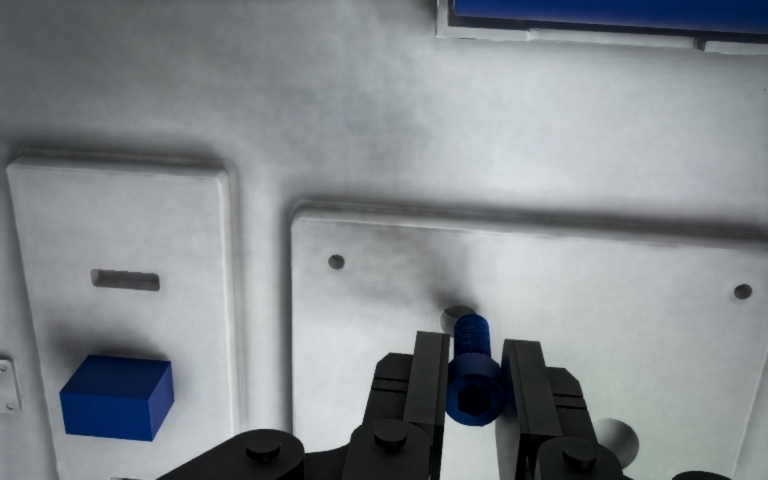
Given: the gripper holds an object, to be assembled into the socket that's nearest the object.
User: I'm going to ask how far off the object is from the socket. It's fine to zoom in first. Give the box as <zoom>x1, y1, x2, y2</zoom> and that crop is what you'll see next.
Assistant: <zoom>400, 280, 540, 420</zoom>
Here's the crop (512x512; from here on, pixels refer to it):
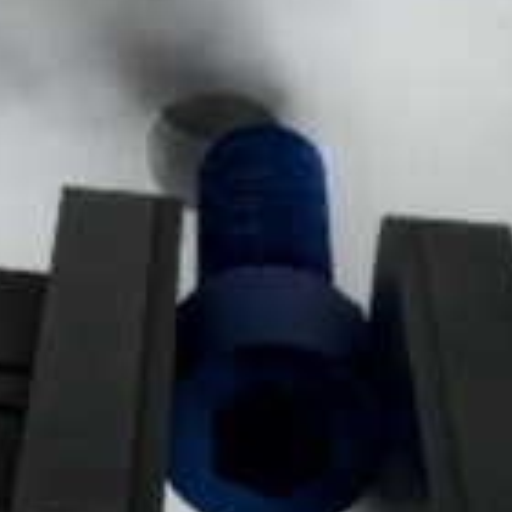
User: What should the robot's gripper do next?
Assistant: Move the object 0.0028 m left. Then slide it straight in.
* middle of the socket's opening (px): [216, 153]
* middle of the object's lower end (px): [261, 179]
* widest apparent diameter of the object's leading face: 131 px
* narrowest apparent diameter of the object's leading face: 112 px
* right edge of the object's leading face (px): [327, 179]
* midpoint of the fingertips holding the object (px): [271, 421]
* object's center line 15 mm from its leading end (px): [265, 309]
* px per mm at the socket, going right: 15.8
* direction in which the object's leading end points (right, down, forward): [0.08, -0.40, 0.91]
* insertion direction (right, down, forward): [0.09, -0.41, 0.91]
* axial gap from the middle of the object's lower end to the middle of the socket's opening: 0.0038 m
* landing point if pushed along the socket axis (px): [260, 148]
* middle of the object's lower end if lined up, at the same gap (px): [216, 184]
